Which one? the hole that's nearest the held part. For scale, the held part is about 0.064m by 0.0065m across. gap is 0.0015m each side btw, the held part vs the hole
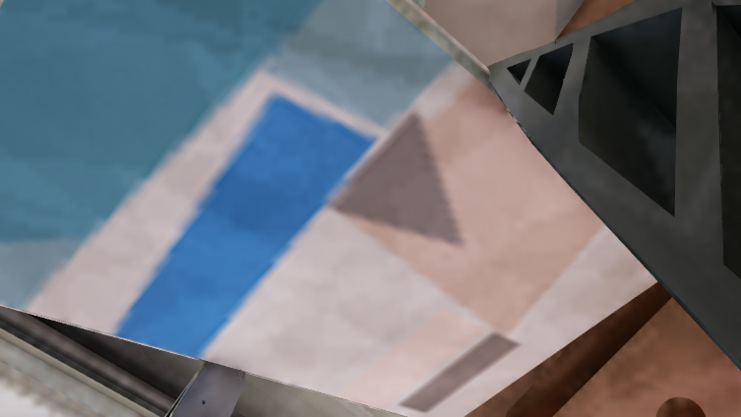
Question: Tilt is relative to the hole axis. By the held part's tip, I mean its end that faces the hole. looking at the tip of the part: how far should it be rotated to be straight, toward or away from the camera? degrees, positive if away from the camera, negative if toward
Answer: -9°
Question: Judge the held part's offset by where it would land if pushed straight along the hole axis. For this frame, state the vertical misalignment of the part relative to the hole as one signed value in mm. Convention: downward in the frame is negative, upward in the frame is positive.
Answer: -6.2 mm
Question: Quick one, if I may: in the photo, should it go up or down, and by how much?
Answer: Up, 6.2 mm
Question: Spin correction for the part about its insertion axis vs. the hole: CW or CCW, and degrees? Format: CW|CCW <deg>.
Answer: CCW 8
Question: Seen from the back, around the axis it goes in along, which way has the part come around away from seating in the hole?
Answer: Clockwise
